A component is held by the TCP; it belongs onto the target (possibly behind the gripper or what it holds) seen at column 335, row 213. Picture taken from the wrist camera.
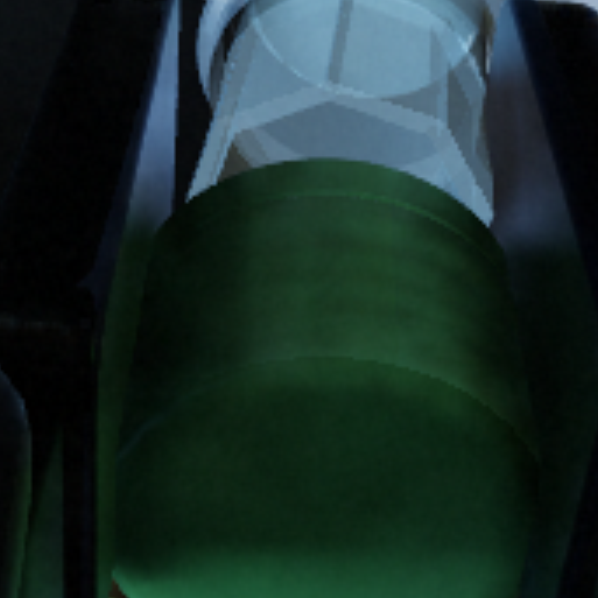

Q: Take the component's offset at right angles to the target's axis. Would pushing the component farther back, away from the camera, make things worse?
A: Yes
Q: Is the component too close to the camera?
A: No.
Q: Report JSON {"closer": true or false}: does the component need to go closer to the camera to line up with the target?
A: {"closer": true}
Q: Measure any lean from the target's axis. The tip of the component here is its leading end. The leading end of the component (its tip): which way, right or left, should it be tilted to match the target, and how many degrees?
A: Right, 6°
